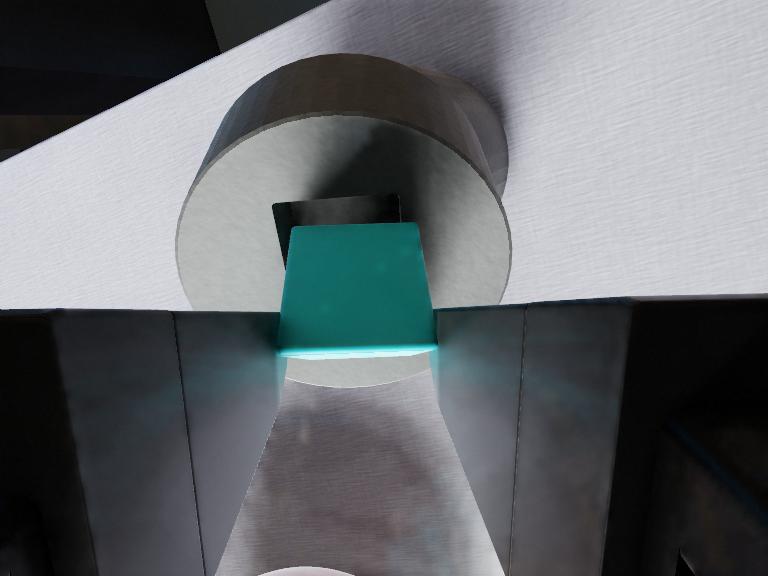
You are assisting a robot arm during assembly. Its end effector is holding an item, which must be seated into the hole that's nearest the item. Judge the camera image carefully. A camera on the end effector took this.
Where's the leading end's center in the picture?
(357, 293)
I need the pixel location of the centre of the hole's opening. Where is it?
(345, 273)
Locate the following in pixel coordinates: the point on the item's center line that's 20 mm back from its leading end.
(359, 350)
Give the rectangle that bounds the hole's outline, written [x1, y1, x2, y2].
[270, 192, 409, 340]
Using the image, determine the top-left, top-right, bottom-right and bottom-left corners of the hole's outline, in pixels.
(270, 203), (399, 192), (409, 332), (300, 340)
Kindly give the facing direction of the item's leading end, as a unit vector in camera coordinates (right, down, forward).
[-0.05, -0.62, 0.79]
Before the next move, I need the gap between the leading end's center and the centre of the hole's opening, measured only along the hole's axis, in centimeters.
0.32
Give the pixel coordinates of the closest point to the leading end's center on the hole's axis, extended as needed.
(345, 281)
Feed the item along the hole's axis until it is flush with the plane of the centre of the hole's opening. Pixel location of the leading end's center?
(357, 285)
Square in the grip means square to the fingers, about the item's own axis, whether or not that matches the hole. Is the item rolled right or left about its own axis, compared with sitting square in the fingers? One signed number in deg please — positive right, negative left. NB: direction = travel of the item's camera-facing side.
-0.7
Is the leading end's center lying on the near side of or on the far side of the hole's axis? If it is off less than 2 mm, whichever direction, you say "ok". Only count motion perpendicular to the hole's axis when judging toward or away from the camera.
Far side
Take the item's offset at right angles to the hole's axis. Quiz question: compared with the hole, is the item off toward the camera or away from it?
Away from it
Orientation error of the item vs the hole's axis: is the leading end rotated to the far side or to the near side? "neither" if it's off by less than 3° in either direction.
neither
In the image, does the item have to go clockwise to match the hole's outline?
No.
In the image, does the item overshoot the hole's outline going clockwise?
Yes.
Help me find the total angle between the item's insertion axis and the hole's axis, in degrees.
1.4
